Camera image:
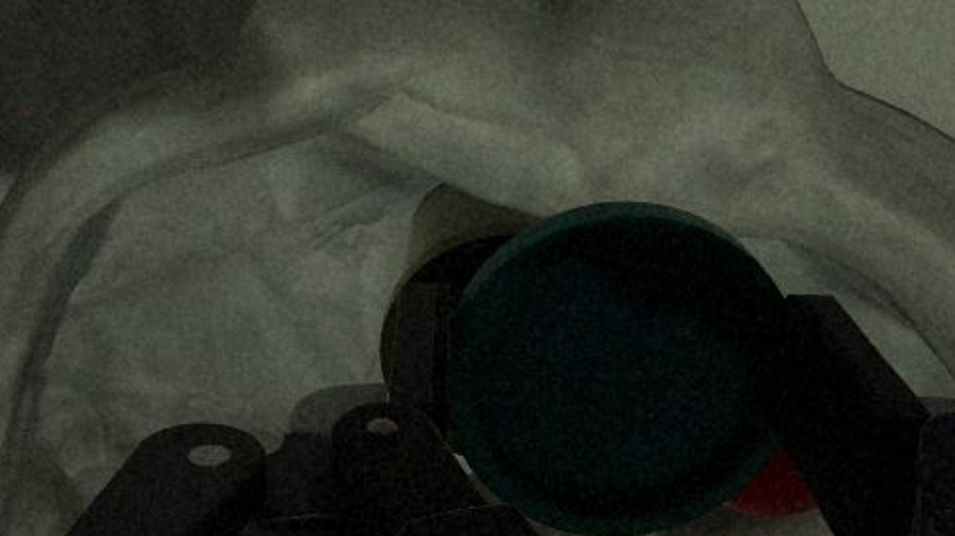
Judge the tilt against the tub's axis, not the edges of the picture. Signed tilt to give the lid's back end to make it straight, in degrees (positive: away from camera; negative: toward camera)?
+4°
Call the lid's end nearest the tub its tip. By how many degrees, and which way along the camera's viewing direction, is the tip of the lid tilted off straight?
4° away from the camera
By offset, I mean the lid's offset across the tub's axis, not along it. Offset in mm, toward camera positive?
11.9 mm
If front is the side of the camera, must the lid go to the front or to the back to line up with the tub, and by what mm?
To the back, 11.9 mm.
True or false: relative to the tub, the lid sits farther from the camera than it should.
False
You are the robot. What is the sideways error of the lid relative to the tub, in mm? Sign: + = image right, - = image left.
+16.1 mm
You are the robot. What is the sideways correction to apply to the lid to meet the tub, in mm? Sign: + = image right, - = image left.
-16.1 mm
